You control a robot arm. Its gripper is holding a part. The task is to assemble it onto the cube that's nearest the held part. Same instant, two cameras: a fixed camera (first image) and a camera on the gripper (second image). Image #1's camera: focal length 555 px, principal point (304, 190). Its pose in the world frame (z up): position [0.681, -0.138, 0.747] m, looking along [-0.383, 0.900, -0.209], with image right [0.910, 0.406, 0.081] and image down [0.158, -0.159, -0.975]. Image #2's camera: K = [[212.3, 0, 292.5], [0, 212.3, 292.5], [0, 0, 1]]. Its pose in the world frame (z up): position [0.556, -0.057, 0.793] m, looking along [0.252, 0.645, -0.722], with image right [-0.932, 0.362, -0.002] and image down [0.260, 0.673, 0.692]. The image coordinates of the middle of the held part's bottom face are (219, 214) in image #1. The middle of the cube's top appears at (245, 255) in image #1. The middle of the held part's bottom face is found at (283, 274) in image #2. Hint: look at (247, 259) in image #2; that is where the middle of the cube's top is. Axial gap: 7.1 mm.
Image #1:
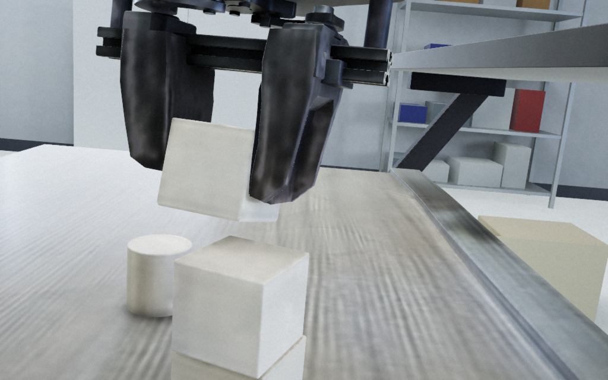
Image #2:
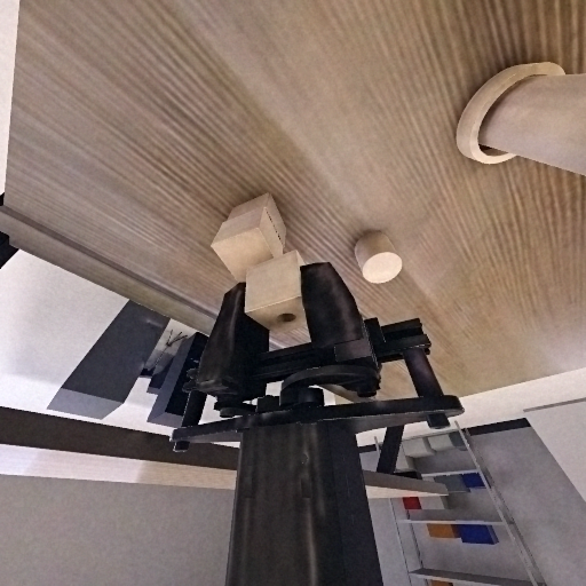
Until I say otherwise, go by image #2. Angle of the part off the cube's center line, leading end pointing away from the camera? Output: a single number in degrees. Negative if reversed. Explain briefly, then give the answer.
If it were straight, the part would be seen about 39° from end-on
It's seen about 51° from end-on
Its back end leans 51 - 39 = 12° farther from the camera, so its leading end points closer to the camera
So: -12
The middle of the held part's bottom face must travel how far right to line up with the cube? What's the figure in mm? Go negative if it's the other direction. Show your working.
Leading end at (283, 274), cube at (247, 259)
Gap along the axis ≈ 7.1 mm
Pushed straight on, it lands at (283, 266)
Its miss has a component of 36.6 px right
Scale that way ≈ 1.75 px/mm
Offset = 36.6 / 1.75 = 20.9 mm
So: -20.9
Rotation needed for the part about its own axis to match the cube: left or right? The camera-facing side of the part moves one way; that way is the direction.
right
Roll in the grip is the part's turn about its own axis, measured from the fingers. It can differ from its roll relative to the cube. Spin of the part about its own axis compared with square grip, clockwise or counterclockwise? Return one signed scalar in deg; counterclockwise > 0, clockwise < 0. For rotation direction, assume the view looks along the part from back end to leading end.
1
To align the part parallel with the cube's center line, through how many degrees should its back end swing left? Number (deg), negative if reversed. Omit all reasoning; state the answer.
7
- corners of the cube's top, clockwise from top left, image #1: (172, 259), (229, 234), (311, 252), (264, 282)
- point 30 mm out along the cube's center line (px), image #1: (251, 155)
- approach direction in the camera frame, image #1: [-0.08, 0.97, 0.21]
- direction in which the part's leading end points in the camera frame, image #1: [-0.18, 0.98, 0.00]
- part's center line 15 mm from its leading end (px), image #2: (284, 296)
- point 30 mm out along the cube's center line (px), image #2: (237, 296)
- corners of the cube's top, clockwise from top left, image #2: (209, 245), (258, 227), (282, 271), (239, 285)
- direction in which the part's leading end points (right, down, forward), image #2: [-0.08, -0.83, 0.55]
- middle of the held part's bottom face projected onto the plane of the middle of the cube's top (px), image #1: (218, 235)
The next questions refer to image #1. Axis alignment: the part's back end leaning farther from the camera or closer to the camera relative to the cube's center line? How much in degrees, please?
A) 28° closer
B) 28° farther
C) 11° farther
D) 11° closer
C
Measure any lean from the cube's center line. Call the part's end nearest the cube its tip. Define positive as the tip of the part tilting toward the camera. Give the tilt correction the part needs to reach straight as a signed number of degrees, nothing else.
-11
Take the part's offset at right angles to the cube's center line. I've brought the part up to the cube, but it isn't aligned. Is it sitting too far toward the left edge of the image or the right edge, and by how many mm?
The left edge, 8.5 mm
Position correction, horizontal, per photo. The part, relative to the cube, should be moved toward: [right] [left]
Right
